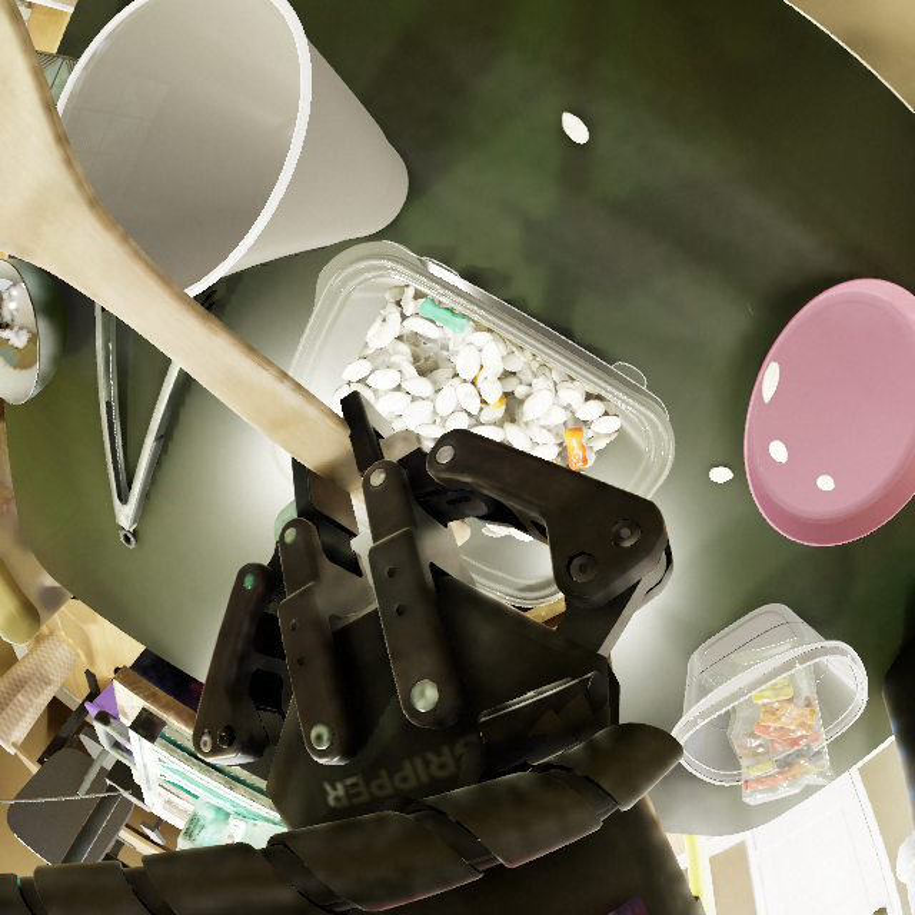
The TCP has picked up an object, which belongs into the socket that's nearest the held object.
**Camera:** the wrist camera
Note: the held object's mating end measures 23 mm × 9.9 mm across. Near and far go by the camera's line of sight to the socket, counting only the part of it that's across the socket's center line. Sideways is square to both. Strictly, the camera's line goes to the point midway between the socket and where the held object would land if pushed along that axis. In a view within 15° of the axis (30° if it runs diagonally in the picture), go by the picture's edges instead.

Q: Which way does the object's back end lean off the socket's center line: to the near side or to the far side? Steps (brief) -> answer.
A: If it were straight, the object would be seen about 47° from end-on
It's seen about 24° from end-on
Its back end leans 47 - 24 = 23° to the near side, so its leading end points to the far side
So: Near side

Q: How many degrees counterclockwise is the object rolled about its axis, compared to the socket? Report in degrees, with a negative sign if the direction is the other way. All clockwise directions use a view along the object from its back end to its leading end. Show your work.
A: Across its leading end, its midline runs from (445, 546) to (464, 532)
Matched to the socket, that would run from (444, 544) to (465, 534)
So it's rolled about 12° counterclockwise
So: 12

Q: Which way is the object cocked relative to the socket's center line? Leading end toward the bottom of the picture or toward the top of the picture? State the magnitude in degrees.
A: Up, 3°

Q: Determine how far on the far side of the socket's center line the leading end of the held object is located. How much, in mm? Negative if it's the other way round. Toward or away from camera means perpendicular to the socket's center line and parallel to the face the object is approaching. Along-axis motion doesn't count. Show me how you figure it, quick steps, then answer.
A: Leading end at (454, 539), socket at (548, 619)
Gap along the axis ≈ 106.6 mm
Pushed straight in, it lands at (543, 615)
Its miss has a component of 5.8 px to the far side
Scale that way ≈ 1.25 px/mm
Offset = 5.8 / 1.25 = 4.6 mm
So: 4.6

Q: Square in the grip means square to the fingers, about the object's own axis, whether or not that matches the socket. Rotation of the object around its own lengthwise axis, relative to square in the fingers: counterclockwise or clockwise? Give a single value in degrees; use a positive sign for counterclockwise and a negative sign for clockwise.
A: 7

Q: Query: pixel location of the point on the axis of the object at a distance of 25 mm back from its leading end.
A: (436, 527)

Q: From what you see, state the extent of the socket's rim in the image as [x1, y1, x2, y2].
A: [527, 601, 570, 637]

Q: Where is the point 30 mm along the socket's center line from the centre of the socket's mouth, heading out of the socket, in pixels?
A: (528, 602)

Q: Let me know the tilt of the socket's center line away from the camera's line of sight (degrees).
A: 33°
